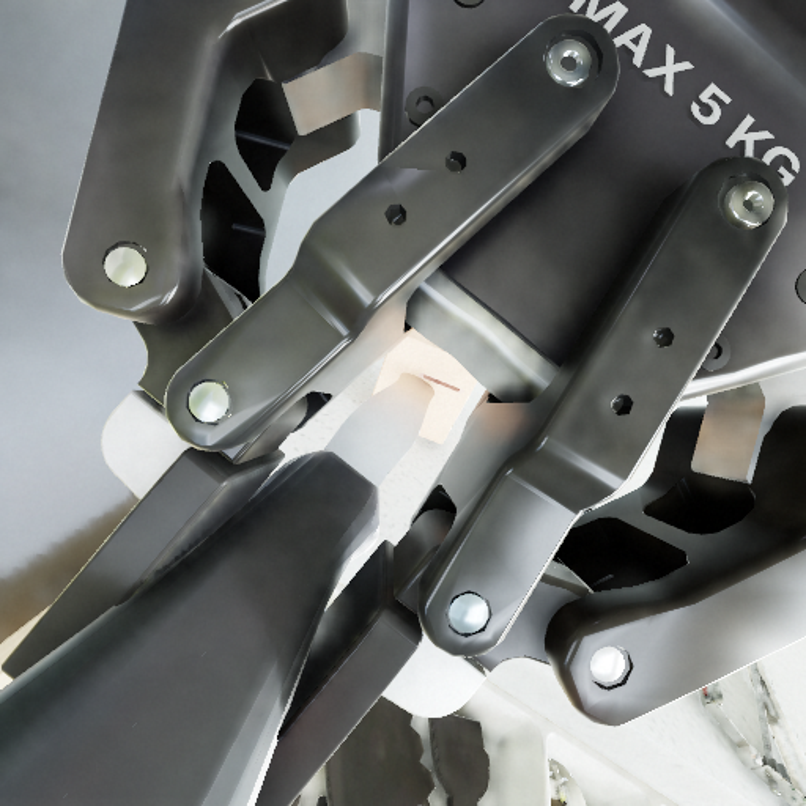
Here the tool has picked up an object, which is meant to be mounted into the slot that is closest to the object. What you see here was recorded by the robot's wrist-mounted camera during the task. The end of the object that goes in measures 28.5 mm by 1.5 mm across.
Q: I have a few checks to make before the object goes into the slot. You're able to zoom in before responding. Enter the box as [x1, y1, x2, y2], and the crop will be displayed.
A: [330, 300, 510, 480]
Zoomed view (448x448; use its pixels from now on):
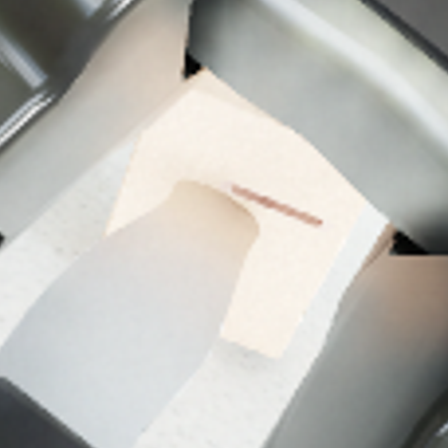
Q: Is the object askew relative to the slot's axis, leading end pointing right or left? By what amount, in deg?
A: Right, 3 deg
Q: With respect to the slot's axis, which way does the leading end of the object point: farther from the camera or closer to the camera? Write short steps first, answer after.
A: If it were straight, the object would be seen about 27° from end-on
It's seen about 13° from end-on
Its tail end leans 27 - 13 = 14° closer to the camera, so its leading end points farther from the camera
Final answer: Farther
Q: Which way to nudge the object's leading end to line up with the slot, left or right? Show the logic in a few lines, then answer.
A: Leading end at (226, 196), slot at (276, 206)
Gap along the axis ≈ 1.1 mm
Pushed straight in, it lands at (227, 195)
Its miss has a component of 50.3 px left
Scale that way ≈ 3.22 px/mm
Offset = 50.3 / 3.22 = 15.6 mm
Final answer: Right
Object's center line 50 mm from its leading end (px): (200, 234)
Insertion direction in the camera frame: [0.17, -0.50, 0.85]
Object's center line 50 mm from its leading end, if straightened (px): (202, 281)
